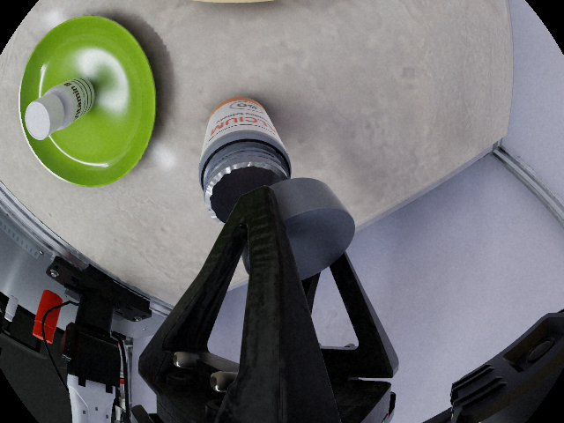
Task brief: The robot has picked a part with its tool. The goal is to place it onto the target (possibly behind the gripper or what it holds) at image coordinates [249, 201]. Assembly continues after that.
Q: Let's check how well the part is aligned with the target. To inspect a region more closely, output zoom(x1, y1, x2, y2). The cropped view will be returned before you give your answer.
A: zoom(150, 100, 400, 350)
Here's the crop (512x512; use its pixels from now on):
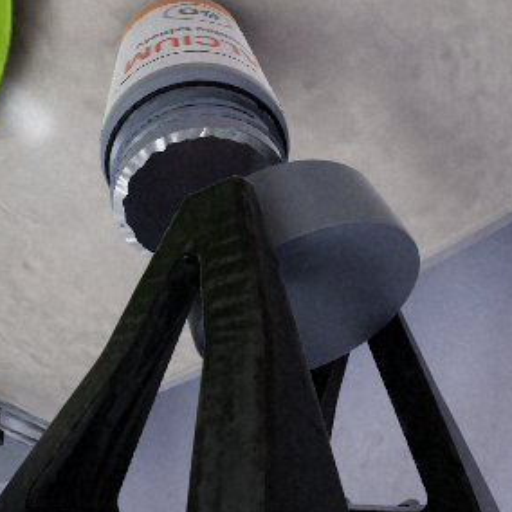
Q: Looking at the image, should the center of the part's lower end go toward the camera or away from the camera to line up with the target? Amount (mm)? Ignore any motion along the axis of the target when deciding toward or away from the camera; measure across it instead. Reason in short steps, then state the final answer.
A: Leading end at (284, 252), target at (203, 207)
Gap along the axis ≈ 10.4 mm
Pushed straight on, it lands at (273, 221)
Its miss has a component of 31.1 px away from the camera
Scale that way ≈ 3.28 px/mm
Offset = 31.1 / 3.28 = 9.5 mm
=> 9.5 mm toward
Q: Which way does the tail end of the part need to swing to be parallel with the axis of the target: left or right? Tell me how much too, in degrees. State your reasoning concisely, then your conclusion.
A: Leading end at (284, 252)
10 mm back along its center line: (300, 285)
If it were straight, that would be at (295, 285)
The difference has a component of 5.7 px right
At about 4.81 px/mm, that's 5.7 / 4.81 = 1.2 mm
Its tail end leans asin(1.2 / 10) = 7° that way, so its leading end points left
=> 7° left
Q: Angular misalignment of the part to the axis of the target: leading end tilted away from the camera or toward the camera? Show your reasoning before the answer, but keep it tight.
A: If it were straight, the part would be seen about 47° from end-on
It's seen about 51° from end-on
Its tail end leans 51 - 47 = 4° away from the camera, so its leading end points toward the camera
=> Toward
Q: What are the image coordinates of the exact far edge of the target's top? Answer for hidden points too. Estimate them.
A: (223, 267)
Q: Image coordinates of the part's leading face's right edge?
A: (381, 216)
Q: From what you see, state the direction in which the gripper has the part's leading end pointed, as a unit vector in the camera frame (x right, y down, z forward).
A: [-0.33, -0.66, 0.68]
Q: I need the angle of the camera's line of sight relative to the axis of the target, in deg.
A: 39
